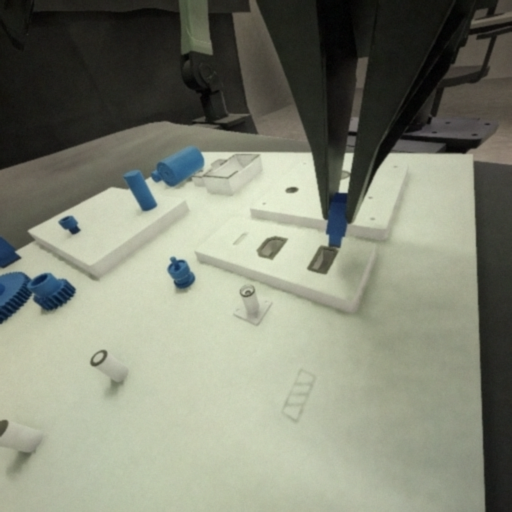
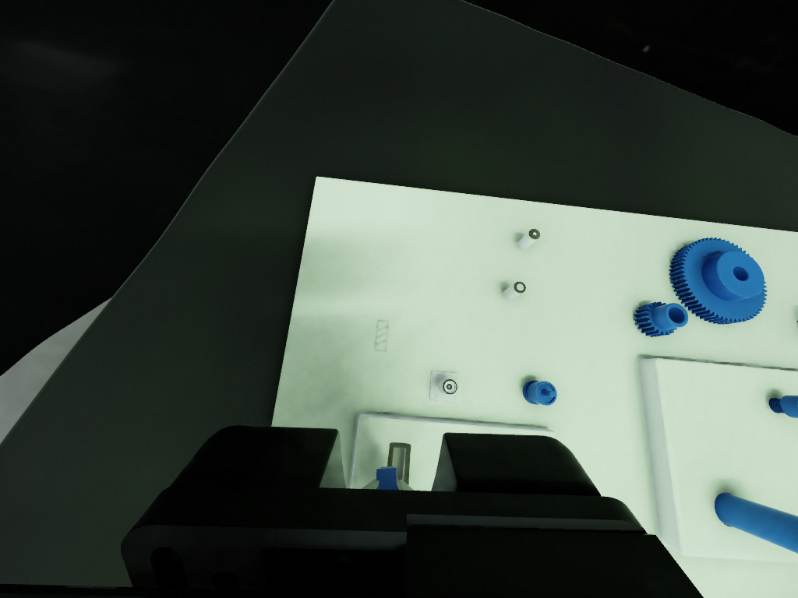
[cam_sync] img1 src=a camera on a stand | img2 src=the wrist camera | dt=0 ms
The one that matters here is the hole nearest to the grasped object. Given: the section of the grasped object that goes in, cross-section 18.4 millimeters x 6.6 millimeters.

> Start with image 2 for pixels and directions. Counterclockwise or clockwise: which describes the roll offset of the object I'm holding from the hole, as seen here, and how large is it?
Counterclockwise, 9°.
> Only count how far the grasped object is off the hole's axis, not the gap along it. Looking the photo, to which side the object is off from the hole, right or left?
Left
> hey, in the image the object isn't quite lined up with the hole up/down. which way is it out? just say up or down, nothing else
down
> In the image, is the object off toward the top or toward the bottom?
Bottom
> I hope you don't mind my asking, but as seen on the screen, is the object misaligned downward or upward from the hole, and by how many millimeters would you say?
Downward, 6 mm
